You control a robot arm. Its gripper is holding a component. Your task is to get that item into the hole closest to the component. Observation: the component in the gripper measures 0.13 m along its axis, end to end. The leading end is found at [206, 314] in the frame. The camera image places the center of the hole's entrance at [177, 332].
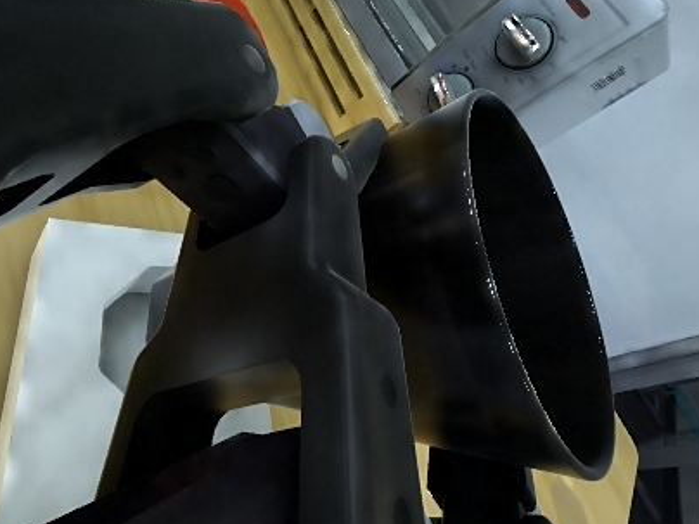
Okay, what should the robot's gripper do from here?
Swing the component's back end 10° left and 10° up in the image, pivoting on its leading end. Move the component 7.2 mm left and 6.2 mm down in the image. Then push it straight in.
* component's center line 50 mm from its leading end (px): [289, 300]
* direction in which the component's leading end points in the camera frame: [-0.74, 0.29, 0.61]
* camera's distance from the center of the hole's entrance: 18.0 cm
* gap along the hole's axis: 8.9 mm
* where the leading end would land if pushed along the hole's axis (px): [197, 321]
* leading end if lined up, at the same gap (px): [186, 325]
